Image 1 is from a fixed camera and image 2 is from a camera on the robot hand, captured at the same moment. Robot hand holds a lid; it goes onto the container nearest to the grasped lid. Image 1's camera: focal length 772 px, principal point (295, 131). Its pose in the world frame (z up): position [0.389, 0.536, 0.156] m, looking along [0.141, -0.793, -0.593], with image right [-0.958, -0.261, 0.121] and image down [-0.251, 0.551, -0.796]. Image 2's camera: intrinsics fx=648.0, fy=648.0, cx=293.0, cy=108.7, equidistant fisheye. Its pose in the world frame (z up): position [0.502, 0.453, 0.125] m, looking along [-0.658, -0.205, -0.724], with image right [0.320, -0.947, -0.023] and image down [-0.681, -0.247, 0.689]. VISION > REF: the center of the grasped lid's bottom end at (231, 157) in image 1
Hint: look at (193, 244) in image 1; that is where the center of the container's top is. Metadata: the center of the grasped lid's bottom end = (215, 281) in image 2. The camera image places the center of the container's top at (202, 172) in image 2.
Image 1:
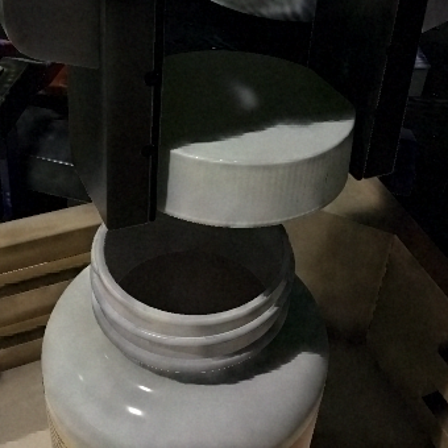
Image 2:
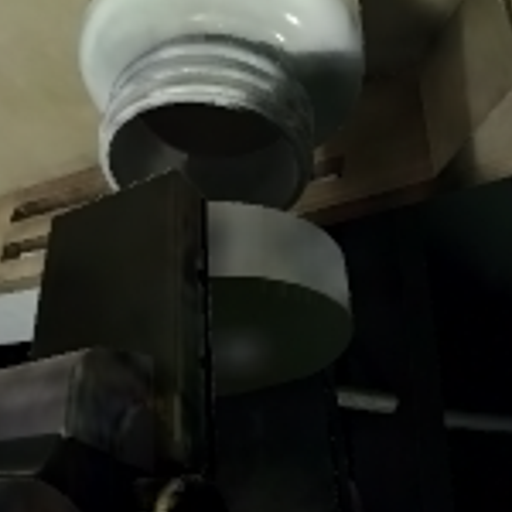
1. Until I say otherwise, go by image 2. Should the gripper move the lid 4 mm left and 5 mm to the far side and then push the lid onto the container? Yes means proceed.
No. That move goes the wrong way. Swing the lid's rear end 7 deg left, pivoting on its leading end. Shift the lid 4 mm left and 5 mm to the near side. Then slide it straight on.
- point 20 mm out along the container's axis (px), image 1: (199, 157)
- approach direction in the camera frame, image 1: [-0.12, 0.80, 0.59]
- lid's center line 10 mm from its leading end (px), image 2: (218, 339)
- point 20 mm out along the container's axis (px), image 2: (187, 275)
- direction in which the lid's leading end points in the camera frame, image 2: [-0.11, -0.68, 0.72]
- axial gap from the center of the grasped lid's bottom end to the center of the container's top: 18 mm
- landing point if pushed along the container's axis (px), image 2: (225, 193)
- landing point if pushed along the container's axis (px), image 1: (224, 232)
